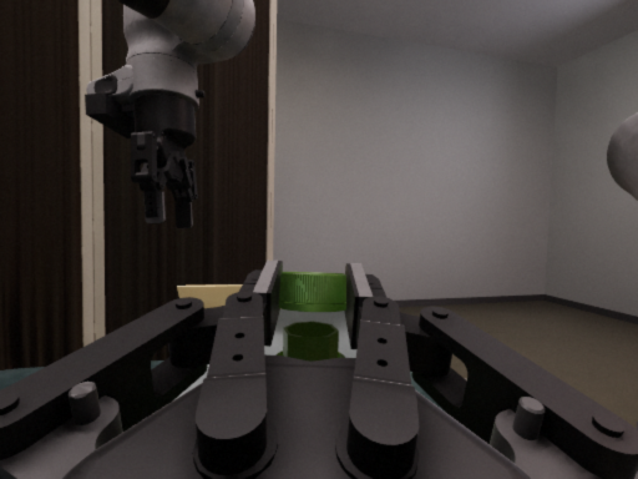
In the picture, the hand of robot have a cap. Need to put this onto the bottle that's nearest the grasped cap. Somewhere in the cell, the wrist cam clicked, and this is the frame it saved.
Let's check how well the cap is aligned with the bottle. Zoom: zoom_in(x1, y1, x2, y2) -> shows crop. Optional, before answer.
zoom_in(260, 240, 390, 370)
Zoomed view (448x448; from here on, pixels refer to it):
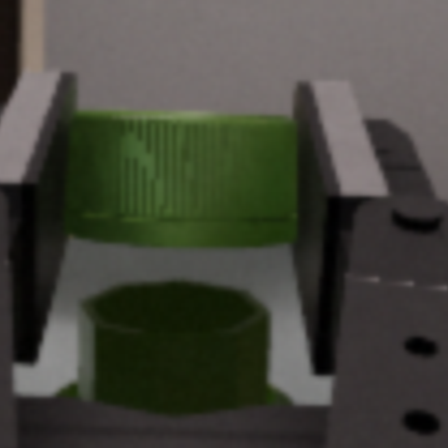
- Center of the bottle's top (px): (174, 306)
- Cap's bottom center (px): (180, 234)
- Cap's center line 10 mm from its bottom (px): (182, 157)
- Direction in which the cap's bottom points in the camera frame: [-0.03, 1.00, -0.09]
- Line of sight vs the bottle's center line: 72°

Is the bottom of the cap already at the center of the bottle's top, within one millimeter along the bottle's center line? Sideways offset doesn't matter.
No
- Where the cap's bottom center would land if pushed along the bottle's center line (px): (178, 307)
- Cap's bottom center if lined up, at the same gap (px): (176, 234)

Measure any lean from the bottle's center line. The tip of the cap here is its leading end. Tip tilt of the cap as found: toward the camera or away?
As found, the tip is tilted 8° toward the camera.

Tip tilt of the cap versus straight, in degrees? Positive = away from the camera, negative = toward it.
-8°
